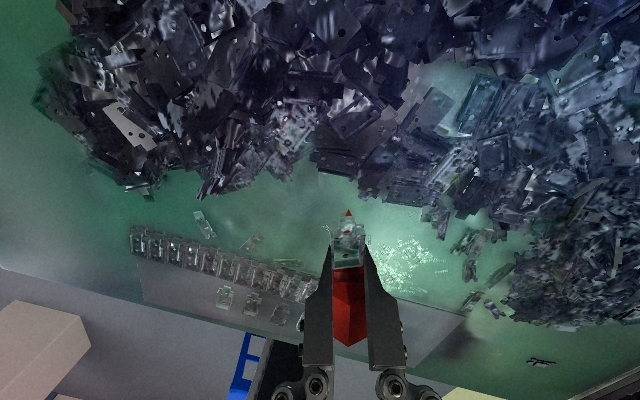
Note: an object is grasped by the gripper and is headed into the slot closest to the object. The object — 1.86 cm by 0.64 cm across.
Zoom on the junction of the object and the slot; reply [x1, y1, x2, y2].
[300, 190, 410, 300]
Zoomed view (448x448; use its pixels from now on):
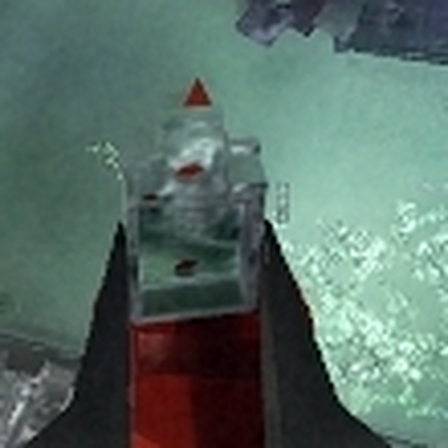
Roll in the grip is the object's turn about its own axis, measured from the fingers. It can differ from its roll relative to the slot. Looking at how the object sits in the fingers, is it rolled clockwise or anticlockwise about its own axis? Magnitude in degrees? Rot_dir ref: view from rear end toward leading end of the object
7° anticlockwise
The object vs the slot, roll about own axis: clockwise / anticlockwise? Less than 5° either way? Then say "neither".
Anticlockwise
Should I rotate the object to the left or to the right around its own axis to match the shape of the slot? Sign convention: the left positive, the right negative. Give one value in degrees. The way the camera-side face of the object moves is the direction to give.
10
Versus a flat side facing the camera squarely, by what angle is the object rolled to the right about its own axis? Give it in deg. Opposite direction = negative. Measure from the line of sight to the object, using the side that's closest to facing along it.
12
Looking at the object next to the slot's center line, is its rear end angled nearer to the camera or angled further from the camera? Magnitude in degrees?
10° nearer
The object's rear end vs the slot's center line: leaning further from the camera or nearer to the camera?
Nearer
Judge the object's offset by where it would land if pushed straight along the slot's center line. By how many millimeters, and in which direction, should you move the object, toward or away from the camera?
2.8 mm toward the camera
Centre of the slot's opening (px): (202, 356)
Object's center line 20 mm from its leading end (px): (191, 215)
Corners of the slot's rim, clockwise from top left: (138, 333), (267, 339), (271, 380), (136, 373)
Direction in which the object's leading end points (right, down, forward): [0.05, 0.76, 0.65]
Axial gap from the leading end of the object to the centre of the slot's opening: 8.9 mm
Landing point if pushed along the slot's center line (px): (187, 340)
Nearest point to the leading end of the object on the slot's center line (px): (204, 314)
